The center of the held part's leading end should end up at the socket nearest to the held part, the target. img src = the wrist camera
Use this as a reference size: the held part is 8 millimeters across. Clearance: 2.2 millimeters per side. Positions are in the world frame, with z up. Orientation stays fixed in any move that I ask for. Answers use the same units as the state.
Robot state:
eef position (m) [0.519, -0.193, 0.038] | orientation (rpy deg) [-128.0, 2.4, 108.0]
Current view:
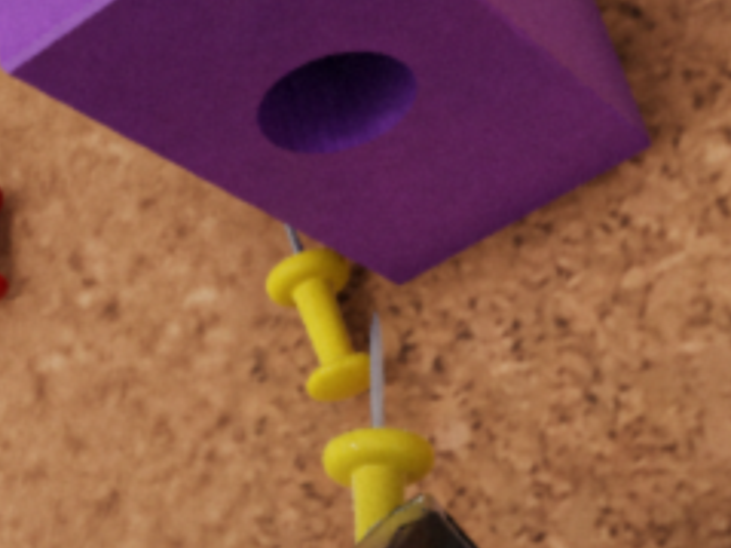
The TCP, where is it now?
[0.519, -0.193, 0.038]
